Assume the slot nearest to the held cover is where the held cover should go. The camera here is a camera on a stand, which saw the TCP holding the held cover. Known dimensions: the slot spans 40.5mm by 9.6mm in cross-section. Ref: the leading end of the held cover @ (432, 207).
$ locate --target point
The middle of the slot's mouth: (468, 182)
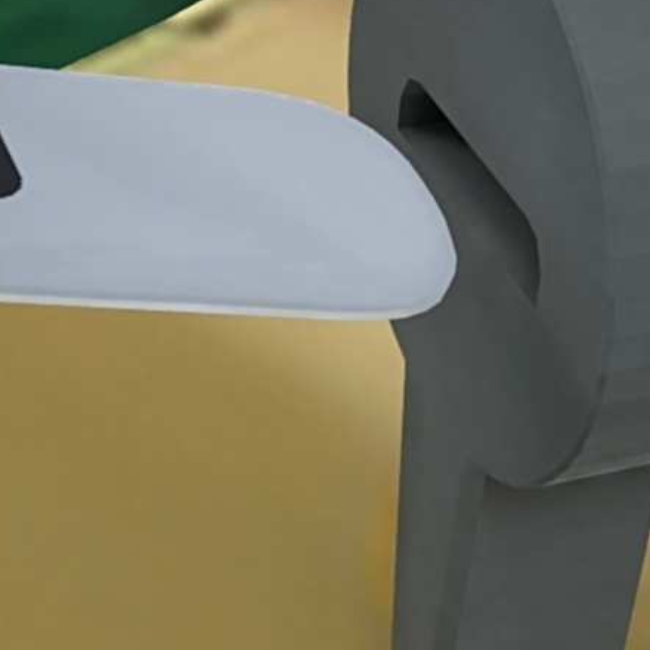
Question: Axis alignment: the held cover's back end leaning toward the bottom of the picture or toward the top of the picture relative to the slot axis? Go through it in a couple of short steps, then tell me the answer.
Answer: Leading end at (432, 207)
50 mm back along its center line: (38, 177)
If it were straight, that would be at (19, 277)
The difference has a component of 94.9 px toward the top of the picture
At about 9.19 px/mm, that's 94.9 / 9.19 = 10.3 mm
Its back end leans asin(10.3 / 50) = 12° that way, so its leading end points toward the bottom of the picture
Answer: up

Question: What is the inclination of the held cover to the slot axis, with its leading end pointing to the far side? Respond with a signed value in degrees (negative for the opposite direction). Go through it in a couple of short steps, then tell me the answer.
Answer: If it were straight, the held cover would be seen about 67° from end-on
It's seen about 58° from end-on
Its back end leans 67 - 58 = 9° to the near side, so its leading end points to the far side
Answer: 9

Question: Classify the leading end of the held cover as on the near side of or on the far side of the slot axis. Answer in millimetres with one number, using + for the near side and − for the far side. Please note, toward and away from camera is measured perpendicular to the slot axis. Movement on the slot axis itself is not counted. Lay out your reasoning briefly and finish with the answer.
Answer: Leading end at (432, 207), slot at (468, 182)
Gap along the axis ≈ 8.8 mm
Pushed straight in, it lands at (500, 195)
Its miss has a component of 29.8 px to the near side
Scale that way ≈ 3.37 px/mm
Offset = 29.8 / 3.37 = 8.8 mm
Answer: 8.8

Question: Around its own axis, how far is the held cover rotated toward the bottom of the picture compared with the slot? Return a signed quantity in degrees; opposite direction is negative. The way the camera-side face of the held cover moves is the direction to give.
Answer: 6
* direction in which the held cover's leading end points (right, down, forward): [0.84, 0.04, 0.54]
